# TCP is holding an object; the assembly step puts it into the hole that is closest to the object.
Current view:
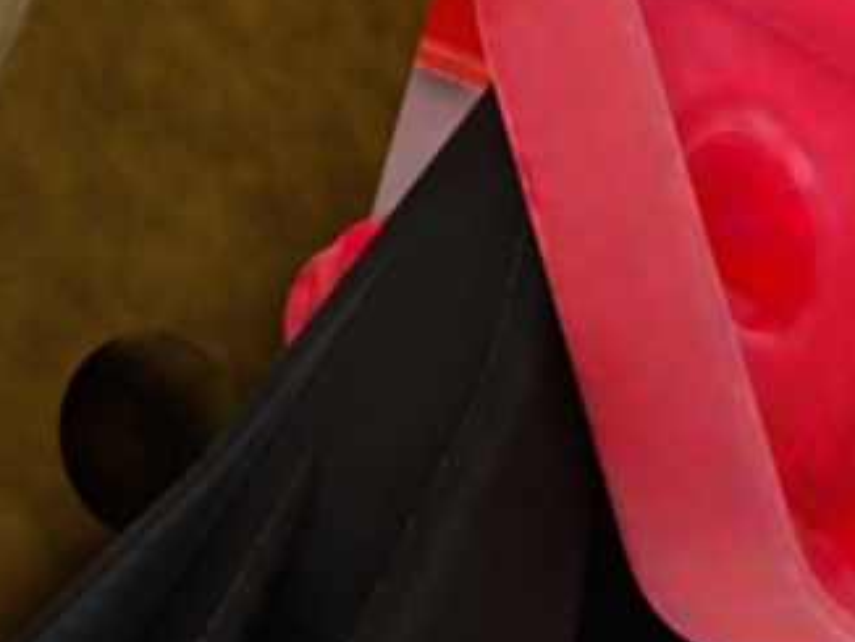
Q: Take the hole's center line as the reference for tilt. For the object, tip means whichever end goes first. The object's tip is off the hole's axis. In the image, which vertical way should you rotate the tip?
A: Down
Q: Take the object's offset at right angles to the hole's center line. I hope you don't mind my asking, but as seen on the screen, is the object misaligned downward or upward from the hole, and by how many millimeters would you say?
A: Upward, 1.8 mm
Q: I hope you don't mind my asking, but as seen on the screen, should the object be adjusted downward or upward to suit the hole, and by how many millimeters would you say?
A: Downward, 1.8 mm
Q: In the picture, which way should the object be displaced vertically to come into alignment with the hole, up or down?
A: Down
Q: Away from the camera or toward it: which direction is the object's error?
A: Away from the camera.
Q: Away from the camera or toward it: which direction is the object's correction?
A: Toward the camera.
